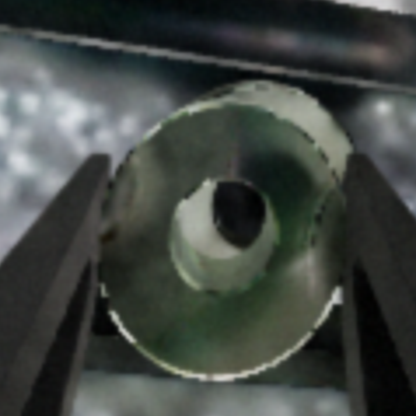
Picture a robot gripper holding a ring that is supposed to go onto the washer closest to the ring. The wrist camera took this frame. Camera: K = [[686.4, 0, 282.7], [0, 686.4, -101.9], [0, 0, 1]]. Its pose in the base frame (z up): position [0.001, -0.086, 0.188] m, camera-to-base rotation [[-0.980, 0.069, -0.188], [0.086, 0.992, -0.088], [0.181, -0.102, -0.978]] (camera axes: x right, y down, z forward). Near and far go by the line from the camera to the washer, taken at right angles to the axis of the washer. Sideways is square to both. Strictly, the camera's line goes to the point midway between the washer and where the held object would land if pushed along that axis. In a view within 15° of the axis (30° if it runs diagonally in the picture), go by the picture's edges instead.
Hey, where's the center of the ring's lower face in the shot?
(222,210)

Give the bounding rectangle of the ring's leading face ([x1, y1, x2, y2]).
[112, 98, 329, 331]

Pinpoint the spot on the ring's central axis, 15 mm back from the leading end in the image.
(224,227)

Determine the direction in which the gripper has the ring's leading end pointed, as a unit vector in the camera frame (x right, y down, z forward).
[-0.10, 0.25, 0.96]

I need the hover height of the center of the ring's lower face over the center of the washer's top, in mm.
8.8

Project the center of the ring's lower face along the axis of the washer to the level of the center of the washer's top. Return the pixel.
(218,195)

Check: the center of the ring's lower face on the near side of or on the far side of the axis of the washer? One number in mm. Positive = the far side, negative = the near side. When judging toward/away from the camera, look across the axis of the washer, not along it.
-4.5

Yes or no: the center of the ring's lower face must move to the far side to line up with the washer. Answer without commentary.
yes

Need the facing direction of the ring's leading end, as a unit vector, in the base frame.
[-0.07, 0.16, -0.99]

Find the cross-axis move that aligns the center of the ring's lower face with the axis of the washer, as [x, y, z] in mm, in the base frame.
[-7.6, 2.6, 0.0]

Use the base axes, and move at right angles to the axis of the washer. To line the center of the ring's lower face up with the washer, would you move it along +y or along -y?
+y

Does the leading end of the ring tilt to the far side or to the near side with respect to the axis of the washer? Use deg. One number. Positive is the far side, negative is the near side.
10

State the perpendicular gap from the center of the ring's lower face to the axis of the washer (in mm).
8.1
